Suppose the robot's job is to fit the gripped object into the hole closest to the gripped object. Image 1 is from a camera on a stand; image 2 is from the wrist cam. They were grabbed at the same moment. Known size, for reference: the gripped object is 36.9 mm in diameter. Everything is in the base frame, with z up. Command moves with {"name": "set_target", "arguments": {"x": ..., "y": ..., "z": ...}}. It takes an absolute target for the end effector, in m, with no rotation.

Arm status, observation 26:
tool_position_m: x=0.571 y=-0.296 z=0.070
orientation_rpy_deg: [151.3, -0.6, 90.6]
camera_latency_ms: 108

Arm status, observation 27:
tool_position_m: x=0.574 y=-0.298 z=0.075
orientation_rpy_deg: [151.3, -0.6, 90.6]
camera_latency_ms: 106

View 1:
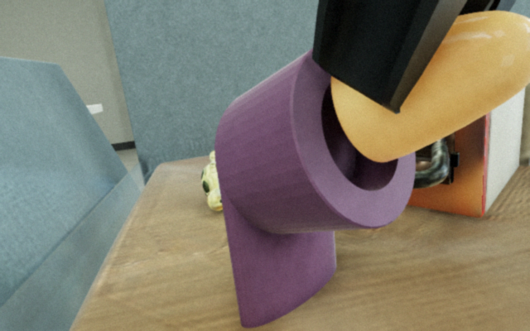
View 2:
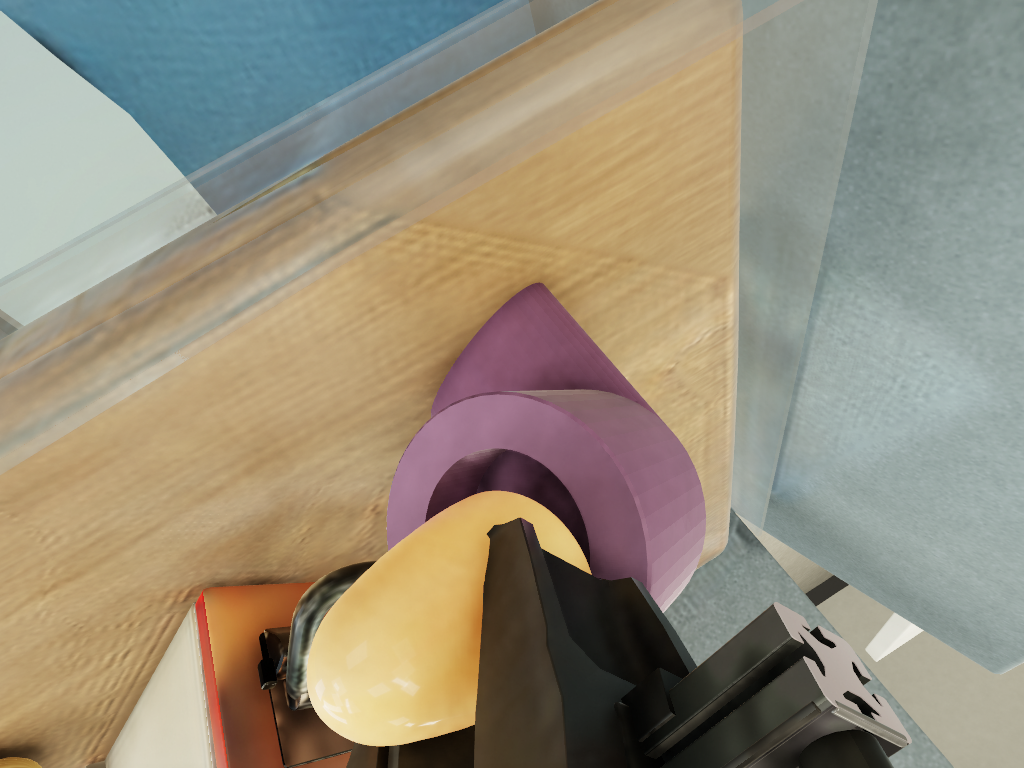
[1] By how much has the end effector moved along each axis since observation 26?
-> x=0.003 y=-0.002 z=0.005
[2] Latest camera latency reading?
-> 106 ms
